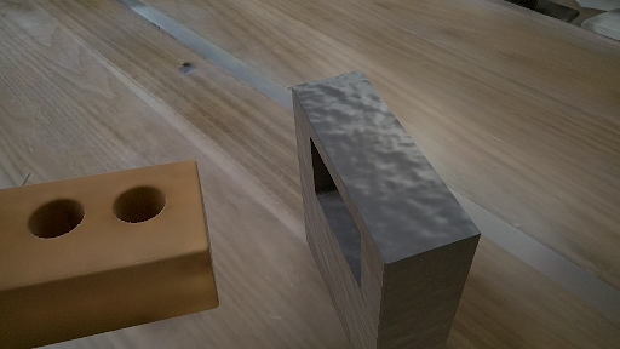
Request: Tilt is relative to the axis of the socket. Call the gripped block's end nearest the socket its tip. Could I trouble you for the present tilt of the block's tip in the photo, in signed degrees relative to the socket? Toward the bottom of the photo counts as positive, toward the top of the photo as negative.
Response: +6°
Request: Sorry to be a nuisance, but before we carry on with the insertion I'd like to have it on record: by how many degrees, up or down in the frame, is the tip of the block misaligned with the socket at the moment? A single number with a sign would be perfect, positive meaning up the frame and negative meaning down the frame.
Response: -6°
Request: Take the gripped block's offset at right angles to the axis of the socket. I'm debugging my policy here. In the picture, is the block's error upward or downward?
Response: Upward
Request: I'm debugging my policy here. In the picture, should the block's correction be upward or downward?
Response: Downward
